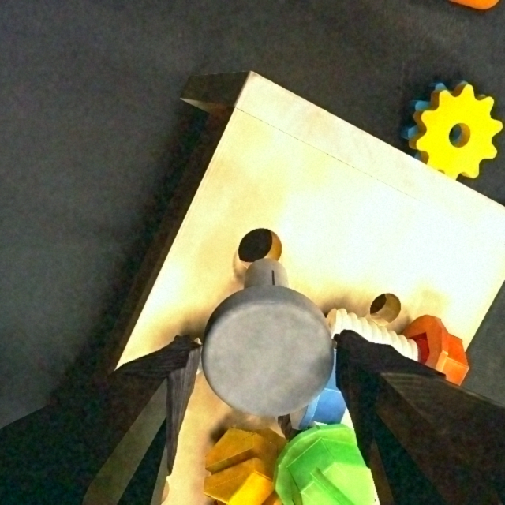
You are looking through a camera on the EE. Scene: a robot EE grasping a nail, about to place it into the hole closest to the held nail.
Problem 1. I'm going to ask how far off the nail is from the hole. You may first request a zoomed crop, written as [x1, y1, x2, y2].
[170, 160, 370, 360]
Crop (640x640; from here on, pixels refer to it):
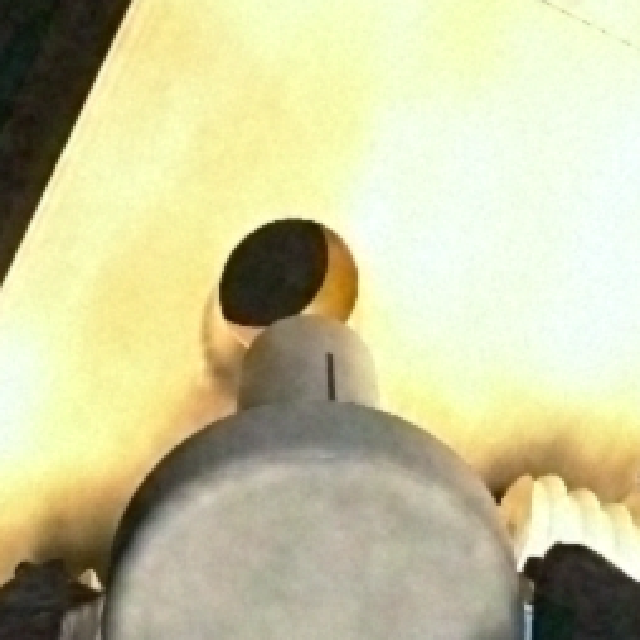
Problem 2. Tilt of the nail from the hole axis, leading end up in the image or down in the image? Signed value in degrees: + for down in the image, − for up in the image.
-4
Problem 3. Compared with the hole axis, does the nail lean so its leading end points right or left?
right
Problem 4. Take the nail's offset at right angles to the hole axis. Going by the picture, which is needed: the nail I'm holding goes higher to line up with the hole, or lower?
higher
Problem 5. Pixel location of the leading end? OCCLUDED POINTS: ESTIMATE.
(308, 377)
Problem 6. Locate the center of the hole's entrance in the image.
(289, 288)
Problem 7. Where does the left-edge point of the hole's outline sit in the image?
(218, 293)
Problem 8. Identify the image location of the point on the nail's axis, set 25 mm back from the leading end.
(310, 480)
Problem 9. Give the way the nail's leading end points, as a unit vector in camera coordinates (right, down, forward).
[0.02, -0.33, 0.94]
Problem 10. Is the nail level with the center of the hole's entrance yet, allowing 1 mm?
no
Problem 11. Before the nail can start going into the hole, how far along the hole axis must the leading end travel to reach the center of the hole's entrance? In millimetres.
9.7 mm
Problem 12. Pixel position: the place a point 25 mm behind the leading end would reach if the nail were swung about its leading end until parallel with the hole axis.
(383, 461)
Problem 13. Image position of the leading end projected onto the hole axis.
(314, 314)
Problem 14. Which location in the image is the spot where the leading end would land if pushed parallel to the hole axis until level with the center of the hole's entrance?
(284, 349)
